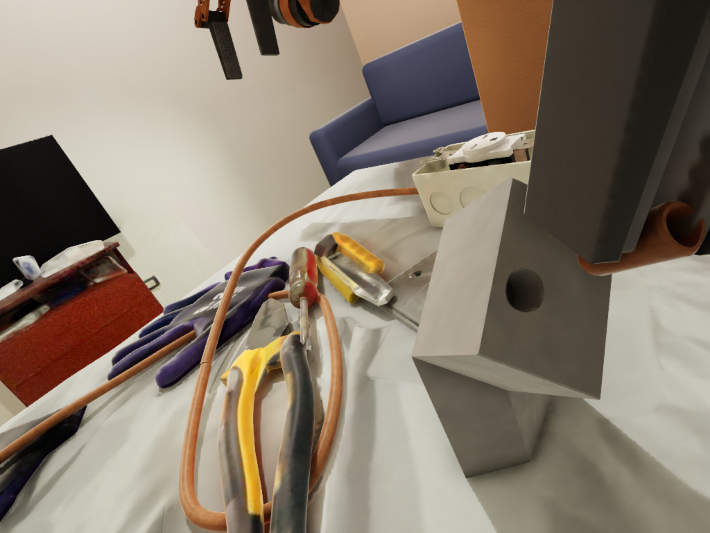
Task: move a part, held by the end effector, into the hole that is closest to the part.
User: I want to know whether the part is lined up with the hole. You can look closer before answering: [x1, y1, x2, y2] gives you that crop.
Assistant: [390, 150, 710, 470]
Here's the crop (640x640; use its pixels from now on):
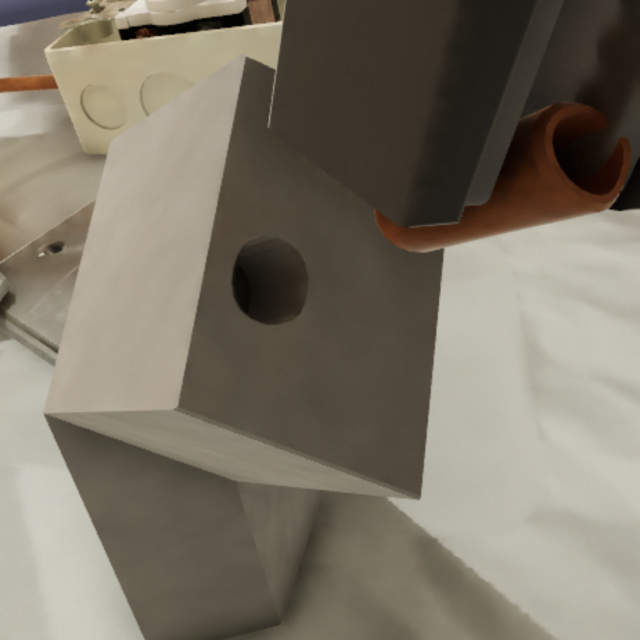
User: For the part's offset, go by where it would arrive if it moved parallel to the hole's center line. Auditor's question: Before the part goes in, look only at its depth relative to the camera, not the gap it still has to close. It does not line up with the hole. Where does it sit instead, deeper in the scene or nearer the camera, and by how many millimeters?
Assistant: Nearer the camera, 1.5 mm
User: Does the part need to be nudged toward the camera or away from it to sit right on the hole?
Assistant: Away from it
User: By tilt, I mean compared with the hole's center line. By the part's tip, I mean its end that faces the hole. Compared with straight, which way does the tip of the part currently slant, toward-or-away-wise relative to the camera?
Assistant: Away from the camera
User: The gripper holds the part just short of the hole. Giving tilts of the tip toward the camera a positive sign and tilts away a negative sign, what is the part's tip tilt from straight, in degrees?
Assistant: -7°
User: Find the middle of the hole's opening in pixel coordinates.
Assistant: (270, 279)
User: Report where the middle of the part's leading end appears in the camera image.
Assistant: (407, 209)
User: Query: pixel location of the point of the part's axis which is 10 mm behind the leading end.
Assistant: (498, 180)
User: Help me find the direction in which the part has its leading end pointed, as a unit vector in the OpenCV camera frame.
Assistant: [-0.17, 0.21, 0.96]
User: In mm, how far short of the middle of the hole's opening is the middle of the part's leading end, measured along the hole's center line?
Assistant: 22.0 mm
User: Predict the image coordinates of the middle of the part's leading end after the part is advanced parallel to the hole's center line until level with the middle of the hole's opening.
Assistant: (251, 255)
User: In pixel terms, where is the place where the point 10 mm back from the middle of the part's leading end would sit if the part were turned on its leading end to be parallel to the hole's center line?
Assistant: (509, 179)
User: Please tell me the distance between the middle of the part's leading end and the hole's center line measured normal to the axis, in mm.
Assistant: 3.7
